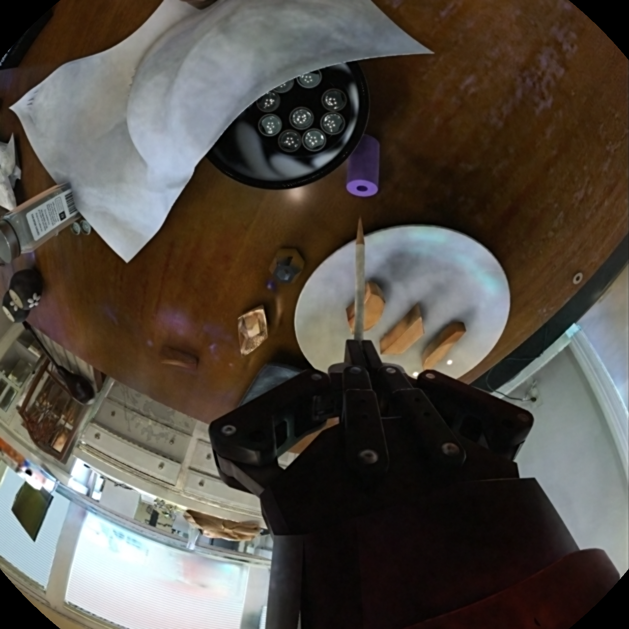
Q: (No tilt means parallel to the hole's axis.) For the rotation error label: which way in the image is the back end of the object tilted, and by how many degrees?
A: Right, 4.7°
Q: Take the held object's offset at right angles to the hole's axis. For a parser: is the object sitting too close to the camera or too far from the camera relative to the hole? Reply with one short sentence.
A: It is too far from the camera.
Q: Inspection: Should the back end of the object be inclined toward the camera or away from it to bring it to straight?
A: The back end should be inclined 3.1° toward the camera.
